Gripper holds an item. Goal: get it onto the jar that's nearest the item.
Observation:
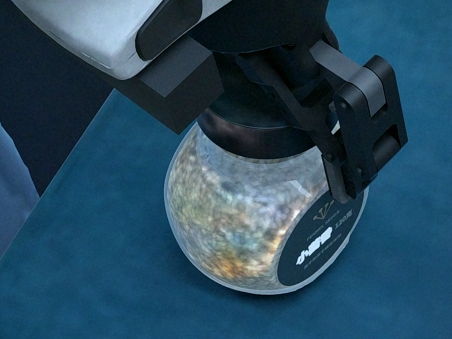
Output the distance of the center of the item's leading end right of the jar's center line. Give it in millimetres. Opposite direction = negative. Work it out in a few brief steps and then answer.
Lower end at (267, 104), jar at (266, 114)
Gap along the axis ≈ 5.7 mm
Pushed straight on, it lands at (267, 112)
Its miss has a component of 1.9 px right
Scale that way ≈ 2.24 px/mm
Offset = 1.9 / 2.24 = 0.8 mm
So: 0.8
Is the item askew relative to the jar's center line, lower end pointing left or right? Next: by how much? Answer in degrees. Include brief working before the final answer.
Lower end at (267, 104)
10 mm back along its center line: (267, 89)
If it were straight, that would be at (267, 90)
The difference has a component of 0.2 px left
At about 2.27 px/mm, that's 0.2 / 2.27 = 0.1 mm
Its top leans asin(0.1 / 10) = 1° that way, so its lower end points right
So: 1° right
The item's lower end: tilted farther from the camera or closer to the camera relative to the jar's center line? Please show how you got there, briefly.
If it were straight, the item would be seen about 38° from end-on
It's seen about 43° from end-on
Its top leans 43 - 38 = 5° farther from the camera, so its lower end points closer to the camera
So: Closer
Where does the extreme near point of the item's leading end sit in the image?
(268, 160)
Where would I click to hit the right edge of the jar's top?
(334, 113)
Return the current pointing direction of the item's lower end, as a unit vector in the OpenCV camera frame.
[0.04, 0.65, 0.76]
